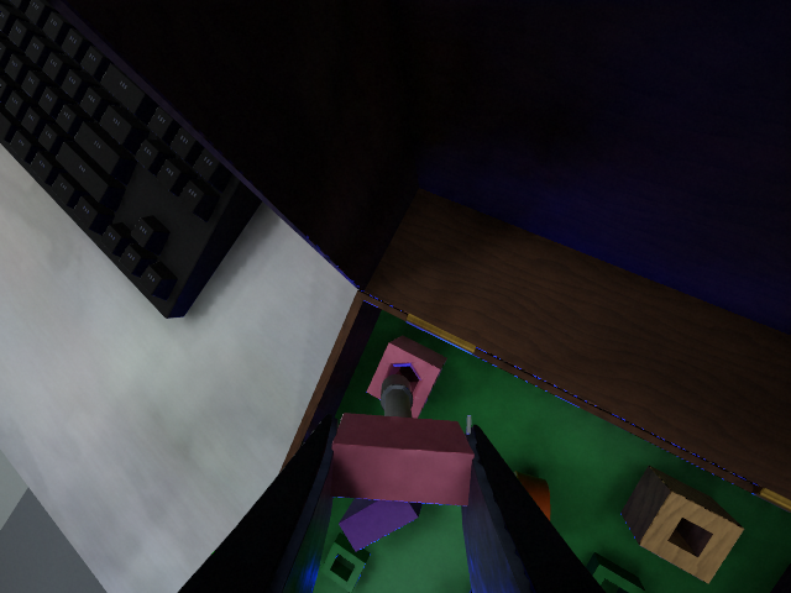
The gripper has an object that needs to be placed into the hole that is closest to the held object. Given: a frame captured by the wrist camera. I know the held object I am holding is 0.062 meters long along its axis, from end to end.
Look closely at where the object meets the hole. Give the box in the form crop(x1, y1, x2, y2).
crop(310, 300, 450, 440)
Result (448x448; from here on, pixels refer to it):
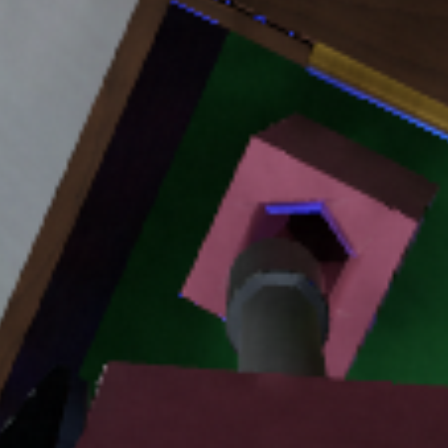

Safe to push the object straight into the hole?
Not yet. Swing the object's rear end 15.9° to the left, pivoting on its leading end. Shift the object 3 mm to the left and 3 mm toward the bottom of the picture. Then push it straight in.
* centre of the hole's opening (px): [295, 260]
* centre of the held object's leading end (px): [275, 283]
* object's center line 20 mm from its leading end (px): [279, 341]
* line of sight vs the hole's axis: 20.3°
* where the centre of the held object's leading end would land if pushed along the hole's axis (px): [317, 238]
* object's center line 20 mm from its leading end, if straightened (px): [225, 337]
